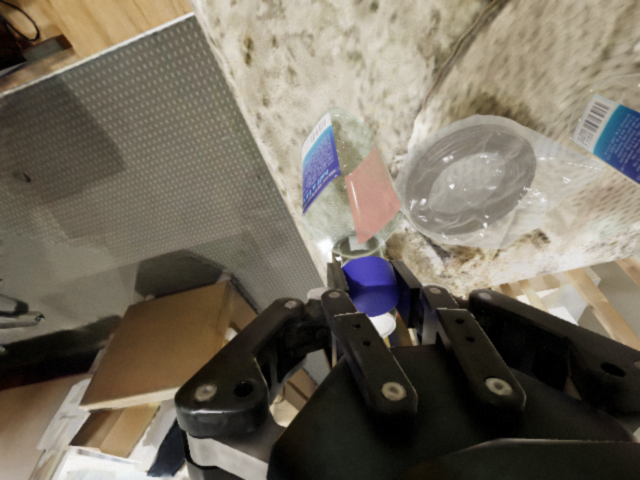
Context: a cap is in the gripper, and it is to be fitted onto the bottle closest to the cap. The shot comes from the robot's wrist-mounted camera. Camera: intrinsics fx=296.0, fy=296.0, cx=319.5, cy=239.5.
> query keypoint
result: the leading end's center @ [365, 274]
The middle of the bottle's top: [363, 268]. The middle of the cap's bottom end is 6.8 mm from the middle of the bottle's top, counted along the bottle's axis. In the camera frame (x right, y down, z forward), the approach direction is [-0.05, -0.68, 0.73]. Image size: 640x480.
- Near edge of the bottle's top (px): [360, 253]
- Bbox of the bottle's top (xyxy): [342, 252, 385, 281]
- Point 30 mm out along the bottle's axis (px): [372, 312]
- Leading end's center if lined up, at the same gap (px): [365, 277]
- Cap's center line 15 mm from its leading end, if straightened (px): [370, 296]
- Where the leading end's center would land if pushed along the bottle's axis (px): [363, 265]
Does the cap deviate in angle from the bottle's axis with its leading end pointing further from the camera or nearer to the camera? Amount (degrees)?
1° nearer
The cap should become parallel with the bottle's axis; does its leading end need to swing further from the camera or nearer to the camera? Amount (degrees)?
1° further
